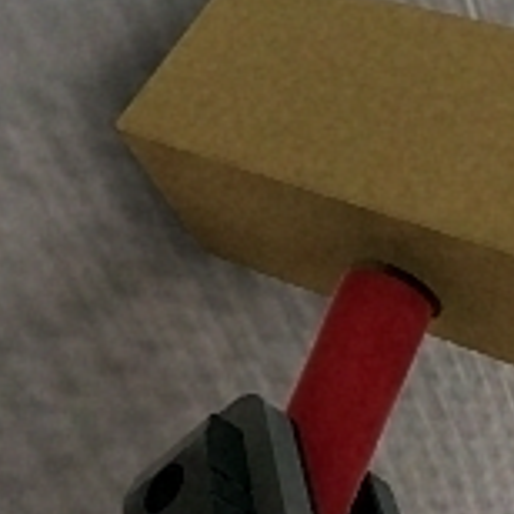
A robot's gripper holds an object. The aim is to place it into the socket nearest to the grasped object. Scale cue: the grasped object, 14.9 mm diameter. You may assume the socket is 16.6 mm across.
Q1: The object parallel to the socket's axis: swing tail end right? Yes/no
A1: no

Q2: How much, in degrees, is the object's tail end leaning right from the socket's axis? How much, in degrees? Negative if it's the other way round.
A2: 6

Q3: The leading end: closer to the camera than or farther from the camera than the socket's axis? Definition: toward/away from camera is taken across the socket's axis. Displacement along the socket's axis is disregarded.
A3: closer

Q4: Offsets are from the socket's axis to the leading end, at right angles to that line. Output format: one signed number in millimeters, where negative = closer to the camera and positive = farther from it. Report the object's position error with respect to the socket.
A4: -7.4

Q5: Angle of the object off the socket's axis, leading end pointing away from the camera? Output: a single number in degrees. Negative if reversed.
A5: 3

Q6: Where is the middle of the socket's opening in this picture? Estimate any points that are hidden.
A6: (396,289)

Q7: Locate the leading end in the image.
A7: (386,298)

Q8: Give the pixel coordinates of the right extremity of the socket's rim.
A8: (440,314)

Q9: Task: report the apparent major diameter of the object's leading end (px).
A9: 98 px

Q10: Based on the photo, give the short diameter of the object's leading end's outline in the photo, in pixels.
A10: 42 px

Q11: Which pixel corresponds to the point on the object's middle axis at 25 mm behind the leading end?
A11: (323,446)

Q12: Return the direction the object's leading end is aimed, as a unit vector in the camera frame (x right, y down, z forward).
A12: [0.34, -0.86, 0.39]

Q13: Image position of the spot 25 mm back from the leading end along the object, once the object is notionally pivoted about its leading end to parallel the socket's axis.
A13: (306,440)

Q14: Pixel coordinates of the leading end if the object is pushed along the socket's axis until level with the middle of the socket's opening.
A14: (401,271)

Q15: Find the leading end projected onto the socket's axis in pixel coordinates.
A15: (381,315)
